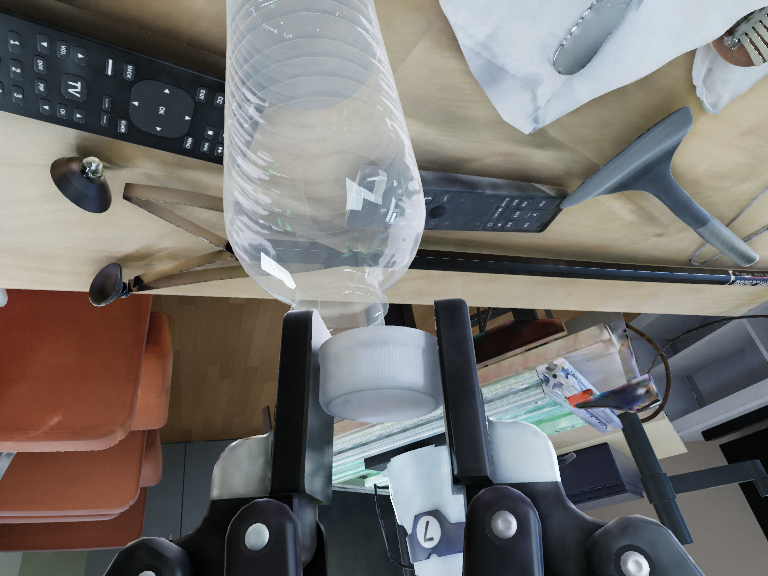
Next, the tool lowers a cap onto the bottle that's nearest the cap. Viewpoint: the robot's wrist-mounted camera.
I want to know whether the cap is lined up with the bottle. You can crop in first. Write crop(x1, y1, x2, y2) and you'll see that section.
crop(160, 140, 520, 500)
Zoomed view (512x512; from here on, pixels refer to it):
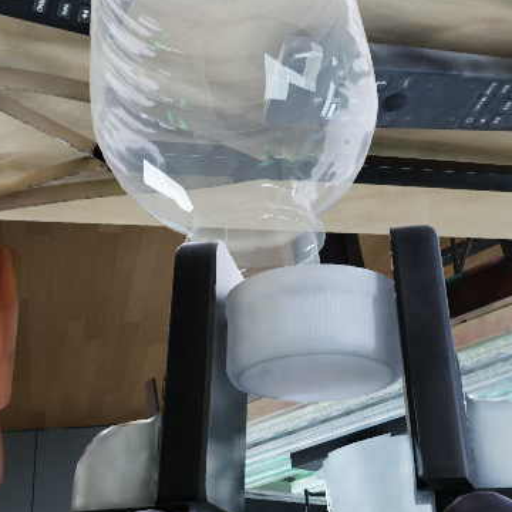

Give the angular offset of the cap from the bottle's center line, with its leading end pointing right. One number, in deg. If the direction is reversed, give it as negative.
7

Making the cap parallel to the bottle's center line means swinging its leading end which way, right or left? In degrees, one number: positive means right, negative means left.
-7

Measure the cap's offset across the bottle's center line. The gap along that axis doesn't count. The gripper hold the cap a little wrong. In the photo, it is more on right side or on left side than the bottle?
Right side

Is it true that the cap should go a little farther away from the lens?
Yes

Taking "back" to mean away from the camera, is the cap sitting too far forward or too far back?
too far forward
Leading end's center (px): (315, 303)
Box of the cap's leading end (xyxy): [224, 263, 404, 335]
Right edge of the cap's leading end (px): (405, 299)
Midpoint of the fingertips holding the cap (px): (314, 258)
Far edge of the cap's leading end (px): (317, 335)
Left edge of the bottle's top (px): (183, 260)
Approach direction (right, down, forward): [-0.16, -0.84, 0.52]
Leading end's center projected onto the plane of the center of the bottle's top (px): (297, 195)
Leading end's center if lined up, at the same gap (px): (268, 350)
